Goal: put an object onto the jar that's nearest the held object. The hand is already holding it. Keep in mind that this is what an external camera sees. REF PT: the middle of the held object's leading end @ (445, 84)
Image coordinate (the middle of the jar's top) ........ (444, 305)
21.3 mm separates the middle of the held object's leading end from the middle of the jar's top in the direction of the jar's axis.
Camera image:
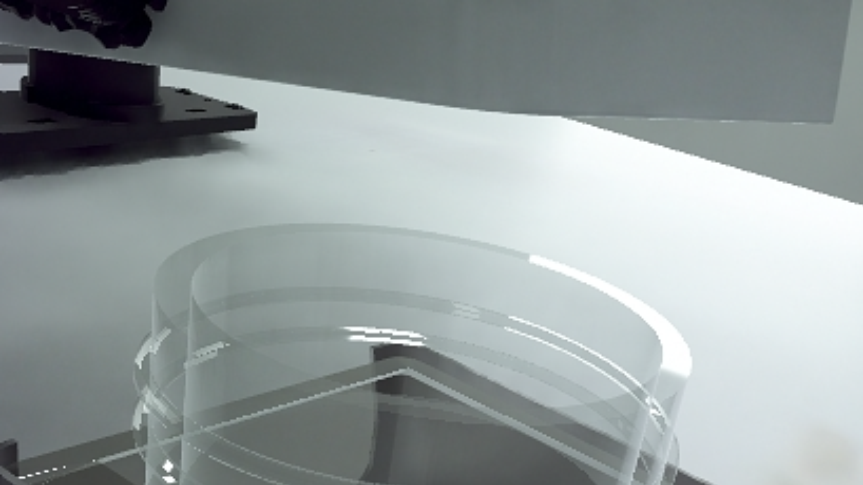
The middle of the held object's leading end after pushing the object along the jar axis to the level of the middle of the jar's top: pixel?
(414, 296)

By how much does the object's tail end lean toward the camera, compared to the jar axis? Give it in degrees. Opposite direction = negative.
-6

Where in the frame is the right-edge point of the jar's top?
(687, 345)

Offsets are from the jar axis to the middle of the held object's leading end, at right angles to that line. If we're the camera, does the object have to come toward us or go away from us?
toward us
